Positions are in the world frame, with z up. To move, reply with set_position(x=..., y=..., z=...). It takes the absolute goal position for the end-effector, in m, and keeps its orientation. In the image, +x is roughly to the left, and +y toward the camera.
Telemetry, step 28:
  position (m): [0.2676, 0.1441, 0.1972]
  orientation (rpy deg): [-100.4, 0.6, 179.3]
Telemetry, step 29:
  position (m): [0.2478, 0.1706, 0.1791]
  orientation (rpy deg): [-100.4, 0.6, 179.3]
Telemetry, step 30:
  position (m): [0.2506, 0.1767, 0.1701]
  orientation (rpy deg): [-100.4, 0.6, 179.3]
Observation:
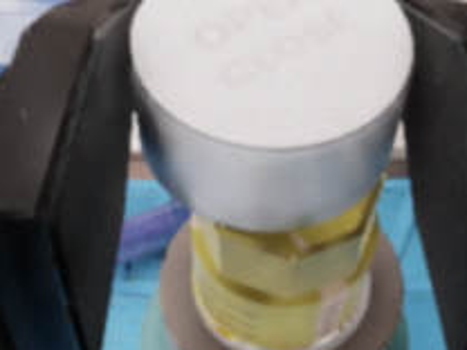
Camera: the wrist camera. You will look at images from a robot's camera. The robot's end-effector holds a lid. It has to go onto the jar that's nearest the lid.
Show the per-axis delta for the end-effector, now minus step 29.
[0.0028, 0.0061, -0.0090]
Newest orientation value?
[-100.4, 0.6, 179.3]
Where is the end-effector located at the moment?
[0.2506, 0.1767, 0.1701]
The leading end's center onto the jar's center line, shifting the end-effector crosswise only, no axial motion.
set_position(x=0.2462, y=0.1731, z=0.1701)
